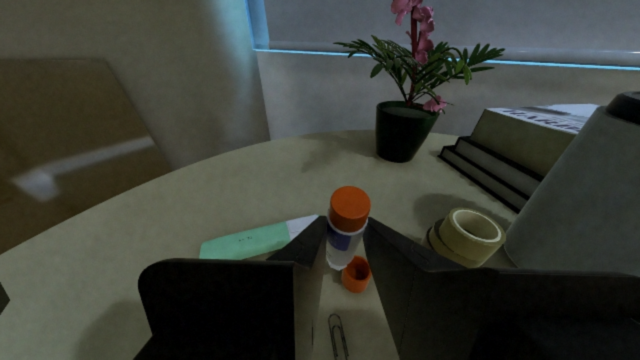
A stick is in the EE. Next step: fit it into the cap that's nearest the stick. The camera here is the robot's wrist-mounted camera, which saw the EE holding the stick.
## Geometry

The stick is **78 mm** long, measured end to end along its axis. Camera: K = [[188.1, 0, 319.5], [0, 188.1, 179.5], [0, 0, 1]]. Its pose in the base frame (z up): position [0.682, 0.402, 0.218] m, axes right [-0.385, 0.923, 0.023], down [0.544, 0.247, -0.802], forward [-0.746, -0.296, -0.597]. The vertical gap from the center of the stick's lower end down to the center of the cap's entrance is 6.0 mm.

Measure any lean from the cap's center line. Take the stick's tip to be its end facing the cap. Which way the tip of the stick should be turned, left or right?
It should be turned to the right.
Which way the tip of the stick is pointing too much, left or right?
It points too much to the left.
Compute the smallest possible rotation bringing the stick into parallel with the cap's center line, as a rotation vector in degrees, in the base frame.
[4, -12, 0]
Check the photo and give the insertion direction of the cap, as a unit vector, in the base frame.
[0.00, 0.00, -1.00]
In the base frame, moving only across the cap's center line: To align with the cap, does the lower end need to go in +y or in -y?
+y
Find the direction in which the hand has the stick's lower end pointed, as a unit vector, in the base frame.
[-0.21, -0.07, -0.97]
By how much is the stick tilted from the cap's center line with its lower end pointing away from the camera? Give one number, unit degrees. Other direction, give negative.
13
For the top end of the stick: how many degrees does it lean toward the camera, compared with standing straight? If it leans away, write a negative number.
+13°
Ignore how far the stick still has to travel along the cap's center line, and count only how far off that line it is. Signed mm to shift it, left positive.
-15.8 mm
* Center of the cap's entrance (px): (357, 268)
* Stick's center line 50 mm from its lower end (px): (344, 229)
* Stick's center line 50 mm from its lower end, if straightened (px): (344, 212)
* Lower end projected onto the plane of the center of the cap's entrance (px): (337, 262)
